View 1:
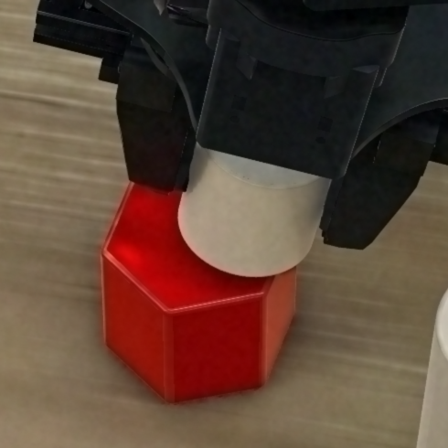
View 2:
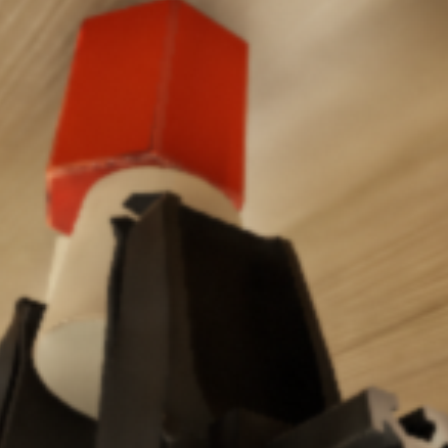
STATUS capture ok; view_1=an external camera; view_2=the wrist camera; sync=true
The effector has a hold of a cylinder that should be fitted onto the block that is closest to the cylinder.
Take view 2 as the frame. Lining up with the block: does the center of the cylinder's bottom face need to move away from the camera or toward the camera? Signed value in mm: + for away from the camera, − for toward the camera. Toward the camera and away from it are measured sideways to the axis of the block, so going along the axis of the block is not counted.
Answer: 9.1
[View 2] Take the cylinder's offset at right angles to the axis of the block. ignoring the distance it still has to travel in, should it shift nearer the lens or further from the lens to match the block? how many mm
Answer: further from the lens, 9.1 mm
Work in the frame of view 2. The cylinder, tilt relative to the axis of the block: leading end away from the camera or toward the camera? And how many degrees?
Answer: Away, 11.7°
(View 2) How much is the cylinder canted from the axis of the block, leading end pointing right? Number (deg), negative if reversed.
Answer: 5.4
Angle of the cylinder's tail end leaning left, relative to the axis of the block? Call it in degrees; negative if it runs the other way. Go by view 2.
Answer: 5.4
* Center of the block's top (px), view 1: (199, 232)
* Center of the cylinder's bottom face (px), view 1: (245, 224)
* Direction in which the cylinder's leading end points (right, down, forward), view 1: [-0.10, 0.59, 0.80]
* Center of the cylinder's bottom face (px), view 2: (162, 224)
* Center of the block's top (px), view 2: (140, 216)
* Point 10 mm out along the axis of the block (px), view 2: (133, 265)
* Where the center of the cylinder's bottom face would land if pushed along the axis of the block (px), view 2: (165, 195)
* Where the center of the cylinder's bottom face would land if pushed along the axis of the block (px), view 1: (245, 239)
